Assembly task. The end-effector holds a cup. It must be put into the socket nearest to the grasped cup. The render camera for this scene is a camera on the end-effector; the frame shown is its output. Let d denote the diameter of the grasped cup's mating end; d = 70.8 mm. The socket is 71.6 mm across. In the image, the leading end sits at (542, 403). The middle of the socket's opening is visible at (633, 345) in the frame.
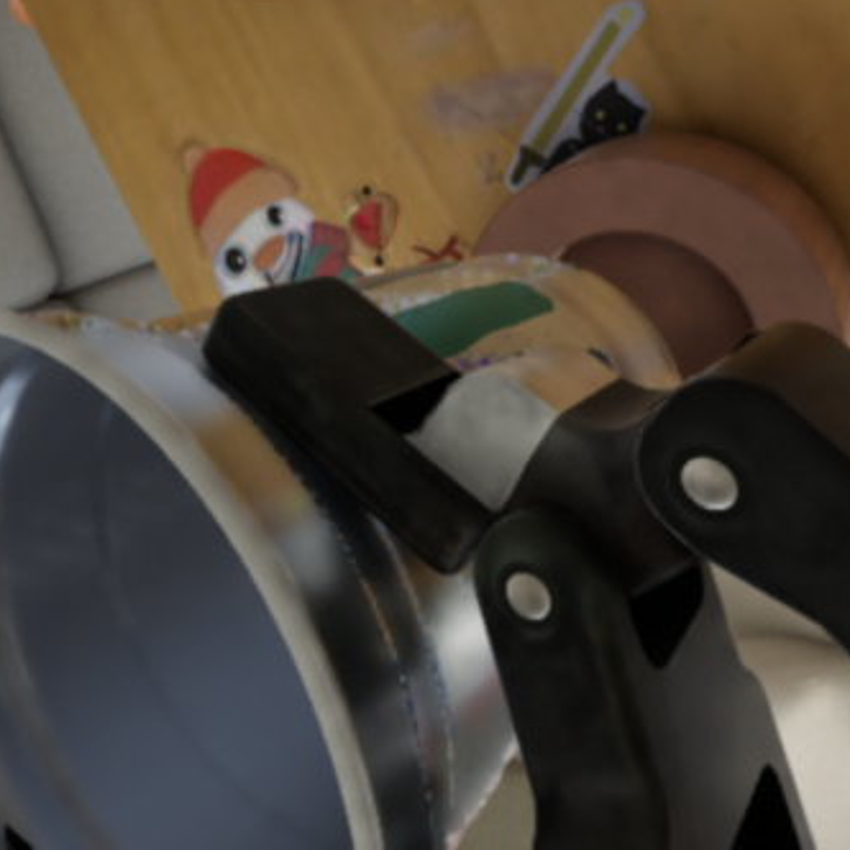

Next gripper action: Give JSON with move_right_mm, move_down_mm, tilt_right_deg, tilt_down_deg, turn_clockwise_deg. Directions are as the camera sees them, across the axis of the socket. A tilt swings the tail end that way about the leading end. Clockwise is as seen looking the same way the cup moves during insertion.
{"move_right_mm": -1.7, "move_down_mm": 19.8, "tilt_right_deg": 7, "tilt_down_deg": 6, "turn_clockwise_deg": 0}

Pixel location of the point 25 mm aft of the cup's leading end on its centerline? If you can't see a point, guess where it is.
(484, 442)

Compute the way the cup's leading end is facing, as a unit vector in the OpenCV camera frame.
[0.57, -0.15, 0.81]

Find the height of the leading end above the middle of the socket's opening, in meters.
0.083 m

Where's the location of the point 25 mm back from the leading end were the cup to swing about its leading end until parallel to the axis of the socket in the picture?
(496, 458)

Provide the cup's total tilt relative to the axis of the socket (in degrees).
8.8°
